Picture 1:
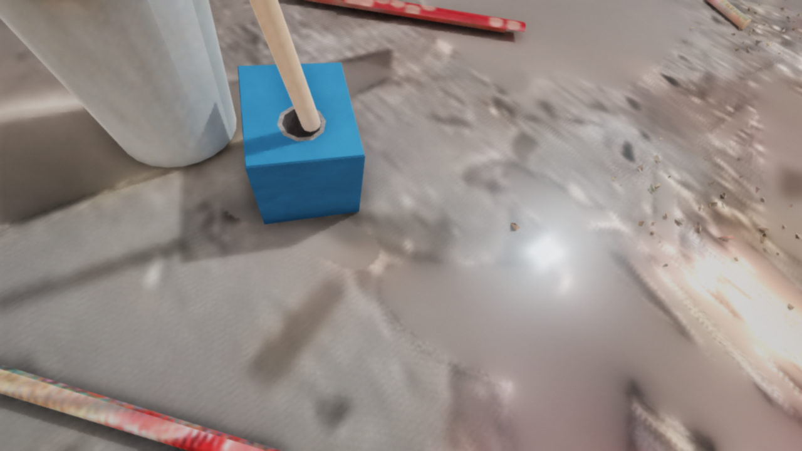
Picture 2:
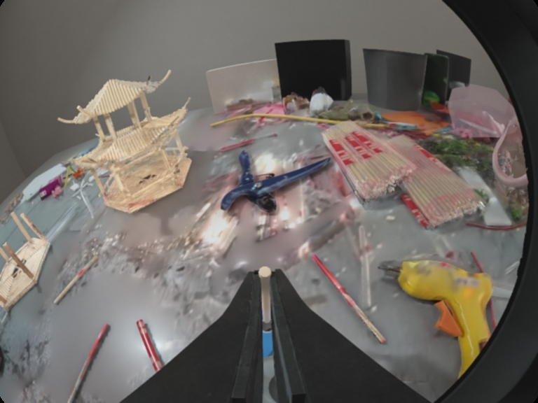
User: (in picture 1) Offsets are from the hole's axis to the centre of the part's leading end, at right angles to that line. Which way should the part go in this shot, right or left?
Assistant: It should go left.

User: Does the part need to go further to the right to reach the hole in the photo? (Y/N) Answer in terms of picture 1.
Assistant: N

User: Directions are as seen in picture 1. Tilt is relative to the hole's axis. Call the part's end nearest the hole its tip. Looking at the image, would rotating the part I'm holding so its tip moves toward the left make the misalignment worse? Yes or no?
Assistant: No

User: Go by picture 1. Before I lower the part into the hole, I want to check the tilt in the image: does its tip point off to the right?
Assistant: Yes

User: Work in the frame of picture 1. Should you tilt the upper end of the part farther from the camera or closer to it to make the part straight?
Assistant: closer

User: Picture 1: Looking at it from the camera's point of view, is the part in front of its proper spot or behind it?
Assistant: front

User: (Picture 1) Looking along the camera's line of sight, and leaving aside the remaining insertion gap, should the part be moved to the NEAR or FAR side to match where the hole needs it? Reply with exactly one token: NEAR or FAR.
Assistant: FAR
